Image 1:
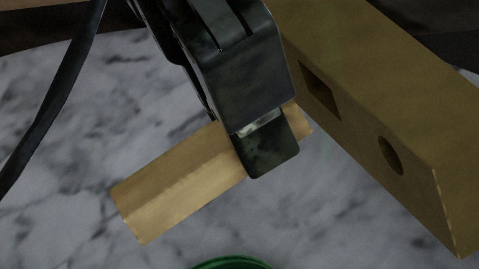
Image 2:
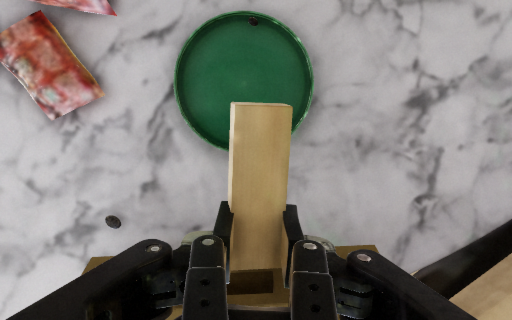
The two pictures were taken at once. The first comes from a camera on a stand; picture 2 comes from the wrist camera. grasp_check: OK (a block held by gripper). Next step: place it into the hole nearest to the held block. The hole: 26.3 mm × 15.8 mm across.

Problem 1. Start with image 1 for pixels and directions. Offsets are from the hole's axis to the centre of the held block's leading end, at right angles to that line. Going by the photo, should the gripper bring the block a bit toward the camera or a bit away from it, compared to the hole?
A bit toward the camera, 4 mm.
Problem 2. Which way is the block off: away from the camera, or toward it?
away
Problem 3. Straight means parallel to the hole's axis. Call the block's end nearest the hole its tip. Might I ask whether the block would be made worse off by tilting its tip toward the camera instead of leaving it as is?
Yes
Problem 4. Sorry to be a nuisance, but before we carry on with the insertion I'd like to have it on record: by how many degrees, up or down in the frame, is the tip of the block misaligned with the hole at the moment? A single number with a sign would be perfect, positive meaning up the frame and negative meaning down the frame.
+4°
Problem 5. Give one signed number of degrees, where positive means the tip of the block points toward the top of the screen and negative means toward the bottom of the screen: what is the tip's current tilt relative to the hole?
4
